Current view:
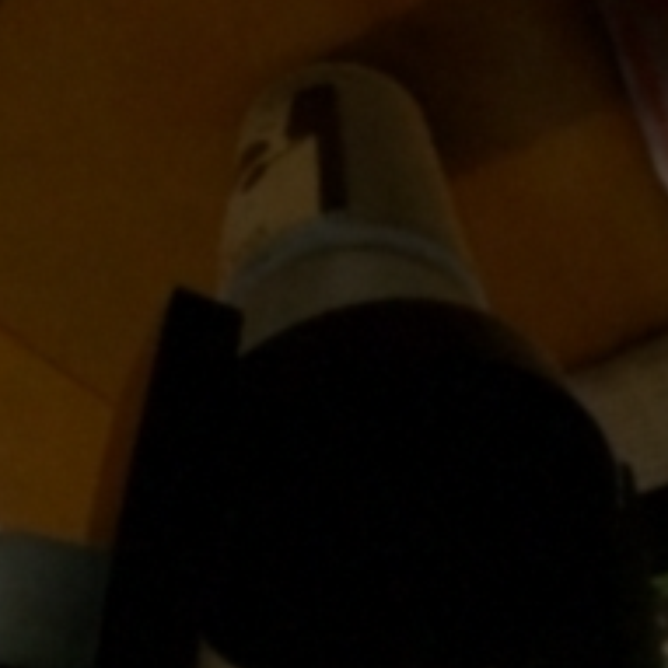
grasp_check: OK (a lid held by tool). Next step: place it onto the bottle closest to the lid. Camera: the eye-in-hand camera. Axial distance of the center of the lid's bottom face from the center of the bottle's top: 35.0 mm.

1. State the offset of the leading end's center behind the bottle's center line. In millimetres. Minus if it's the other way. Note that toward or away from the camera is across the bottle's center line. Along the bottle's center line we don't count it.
-10.6

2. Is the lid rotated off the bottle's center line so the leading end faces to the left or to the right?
Left

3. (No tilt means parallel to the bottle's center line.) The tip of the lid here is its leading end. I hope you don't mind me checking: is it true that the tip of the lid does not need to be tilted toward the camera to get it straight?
No

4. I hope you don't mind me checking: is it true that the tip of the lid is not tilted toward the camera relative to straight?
Yes

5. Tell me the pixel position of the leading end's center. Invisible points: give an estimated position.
(383, 487)

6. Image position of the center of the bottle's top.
(352, 356)

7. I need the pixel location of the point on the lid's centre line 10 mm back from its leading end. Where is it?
(405, 550)

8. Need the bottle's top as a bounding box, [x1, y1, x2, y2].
[210, 232, 492, 454]

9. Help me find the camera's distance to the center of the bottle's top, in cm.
11.6 cm

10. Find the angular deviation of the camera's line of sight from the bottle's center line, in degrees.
40

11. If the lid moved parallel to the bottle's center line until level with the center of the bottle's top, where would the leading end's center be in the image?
(359, 297)

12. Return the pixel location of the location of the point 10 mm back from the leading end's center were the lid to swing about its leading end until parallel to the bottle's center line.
(394, 562)
